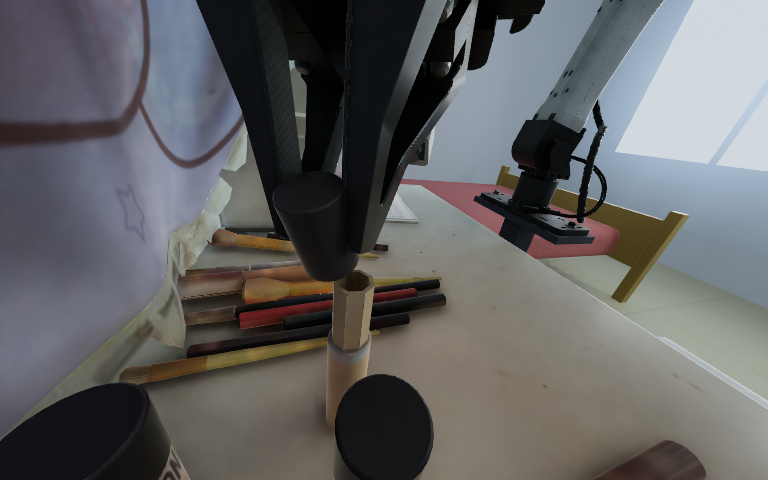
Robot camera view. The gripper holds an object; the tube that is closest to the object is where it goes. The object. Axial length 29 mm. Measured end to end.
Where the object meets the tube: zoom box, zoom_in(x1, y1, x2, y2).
zoom_in(220, 140, 430, 350)
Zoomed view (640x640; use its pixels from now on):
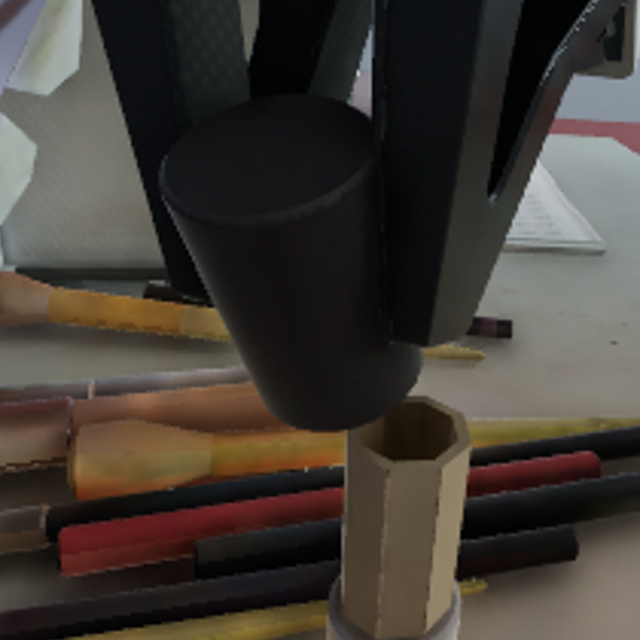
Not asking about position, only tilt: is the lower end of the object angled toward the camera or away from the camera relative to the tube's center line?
Away
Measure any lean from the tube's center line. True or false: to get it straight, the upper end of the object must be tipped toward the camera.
False
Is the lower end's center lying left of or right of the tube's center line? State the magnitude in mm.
Left, 7.8 mm
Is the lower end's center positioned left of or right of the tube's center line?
Left
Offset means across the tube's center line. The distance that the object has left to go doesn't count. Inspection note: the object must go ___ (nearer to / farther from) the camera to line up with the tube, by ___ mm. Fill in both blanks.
Nearer to, 5.2 mm
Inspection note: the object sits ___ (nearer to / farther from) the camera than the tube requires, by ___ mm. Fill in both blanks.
Farther from, 5.2 mm
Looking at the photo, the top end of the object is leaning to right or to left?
left
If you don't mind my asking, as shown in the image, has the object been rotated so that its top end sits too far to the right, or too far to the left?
Its top end sits 11° too far to the left.
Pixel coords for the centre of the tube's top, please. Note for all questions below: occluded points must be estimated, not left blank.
(409, 430)
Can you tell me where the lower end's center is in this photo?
(341, 365)
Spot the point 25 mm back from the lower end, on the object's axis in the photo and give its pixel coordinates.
(283, 187)
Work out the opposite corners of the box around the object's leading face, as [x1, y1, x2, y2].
[258, 305, 424, 435]
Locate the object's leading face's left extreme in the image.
(259, 372)
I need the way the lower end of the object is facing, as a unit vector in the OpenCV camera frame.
[0.04, 0.68, 0.73]
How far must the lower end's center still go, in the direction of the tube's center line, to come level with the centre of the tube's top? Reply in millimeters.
4.8 mm
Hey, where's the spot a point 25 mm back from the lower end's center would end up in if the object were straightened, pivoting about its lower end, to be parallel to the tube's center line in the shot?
(348, 146)
